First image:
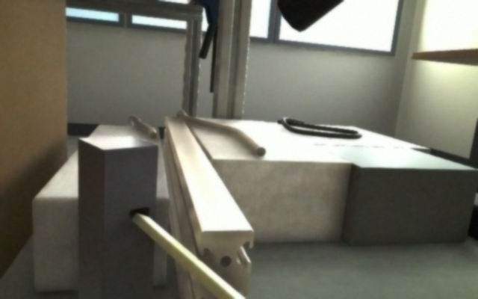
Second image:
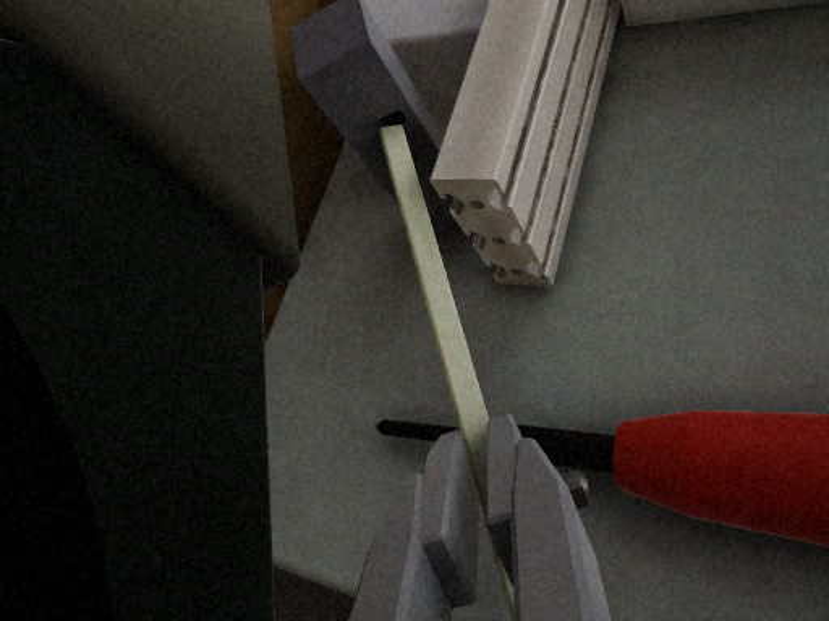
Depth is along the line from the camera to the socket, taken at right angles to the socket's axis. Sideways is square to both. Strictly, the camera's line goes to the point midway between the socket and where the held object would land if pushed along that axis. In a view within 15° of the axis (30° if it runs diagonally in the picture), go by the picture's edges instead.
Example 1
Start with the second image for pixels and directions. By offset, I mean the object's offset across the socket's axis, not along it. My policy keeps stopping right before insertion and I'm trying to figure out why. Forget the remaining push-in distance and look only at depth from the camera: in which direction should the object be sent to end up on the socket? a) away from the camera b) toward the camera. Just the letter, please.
b
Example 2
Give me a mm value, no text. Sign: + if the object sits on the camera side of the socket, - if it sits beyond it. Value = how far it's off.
-0.9
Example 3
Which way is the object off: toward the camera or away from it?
Away from the camera, 0.9 mm.
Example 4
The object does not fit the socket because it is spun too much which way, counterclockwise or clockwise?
clockwise
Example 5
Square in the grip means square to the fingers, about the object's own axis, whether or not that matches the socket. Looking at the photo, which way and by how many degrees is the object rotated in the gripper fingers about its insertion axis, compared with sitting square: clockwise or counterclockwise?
clockwise, 24°
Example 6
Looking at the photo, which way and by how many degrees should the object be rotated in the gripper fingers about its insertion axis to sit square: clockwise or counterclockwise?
counterclockwise, 24°
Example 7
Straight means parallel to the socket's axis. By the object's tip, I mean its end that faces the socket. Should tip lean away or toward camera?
away
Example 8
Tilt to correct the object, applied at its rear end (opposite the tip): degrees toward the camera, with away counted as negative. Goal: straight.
6°
